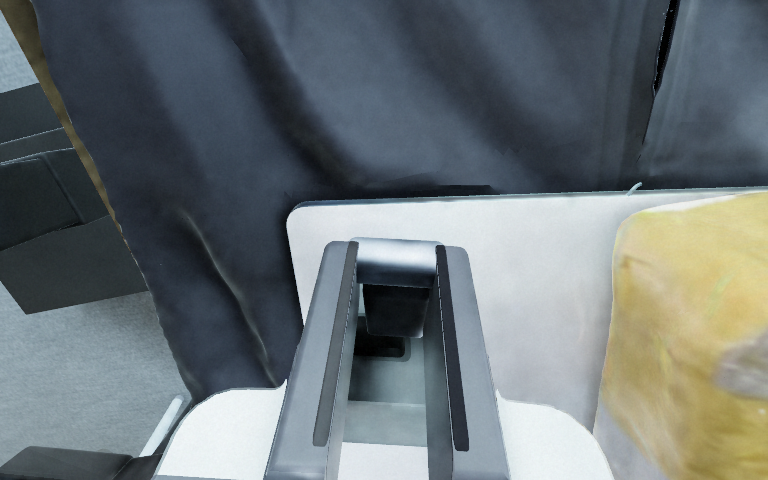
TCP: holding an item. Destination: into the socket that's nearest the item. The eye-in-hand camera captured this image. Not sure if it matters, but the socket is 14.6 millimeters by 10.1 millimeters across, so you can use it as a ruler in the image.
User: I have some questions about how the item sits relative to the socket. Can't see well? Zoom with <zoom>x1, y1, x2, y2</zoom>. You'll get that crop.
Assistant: <zoom>290, 230, 460, 400</zoom>
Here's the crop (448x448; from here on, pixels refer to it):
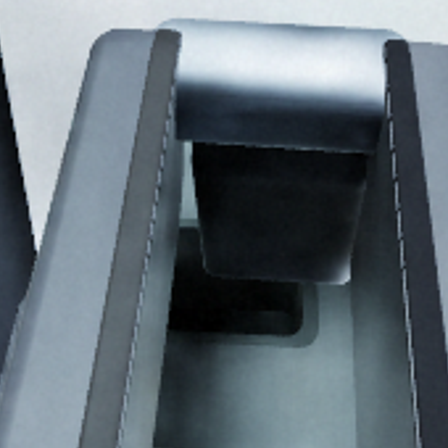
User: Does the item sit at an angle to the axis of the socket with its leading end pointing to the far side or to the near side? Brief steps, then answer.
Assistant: Leading end at [278, 243]
20 mm back along its center line: [282, 101]
If it were straight, that would be at [282, 94]
The difference has a component of 6.6 px to the near side
At about 10.15 px/mm, that's 6.6 / 10.15 = 0.7 mm
Its rear end leans asin(0.7 / 20) = 2° that way, so its leading end points to the far side
So: Far side
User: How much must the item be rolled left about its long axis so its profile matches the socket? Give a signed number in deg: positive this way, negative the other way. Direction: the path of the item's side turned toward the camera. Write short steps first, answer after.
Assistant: Across its leading end, its midline runs from [205, 239] to [351, 248]
Matched to the socket, that would run from [205, 240] to [351, 246]
So it's rolled about 1° left
So: -1
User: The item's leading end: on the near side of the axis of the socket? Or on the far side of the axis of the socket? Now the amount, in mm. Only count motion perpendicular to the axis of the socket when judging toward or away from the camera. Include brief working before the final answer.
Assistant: Leading end at [278, 243], socket at [219, 278]
Gap along the axis ≈ 0.2 mm
Pushed straight in, it lands at [277, 244]
Its miss has a component of 32.6 px to the far side
Scale that way ≈ 9.97 px/mm
Offset = 32.6 / 9.97 = 3.3 mm
So: Far side, 3.3 mm
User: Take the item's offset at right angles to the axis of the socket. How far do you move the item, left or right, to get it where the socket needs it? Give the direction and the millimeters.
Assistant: 5.2 mm left
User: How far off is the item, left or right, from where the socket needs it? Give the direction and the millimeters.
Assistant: 5.2 mm right
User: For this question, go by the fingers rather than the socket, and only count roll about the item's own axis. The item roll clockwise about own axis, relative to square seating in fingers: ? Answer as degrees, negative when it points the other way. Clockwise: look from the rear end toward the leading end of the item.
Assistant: 1
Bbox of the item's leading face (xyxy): [200, 199, 351, 292]
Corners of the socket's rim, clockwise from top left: [144, 225], [303, 232], [302, 337], [128, 329]
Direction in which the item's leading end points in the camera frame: [0.01, 0.70, 0.71]
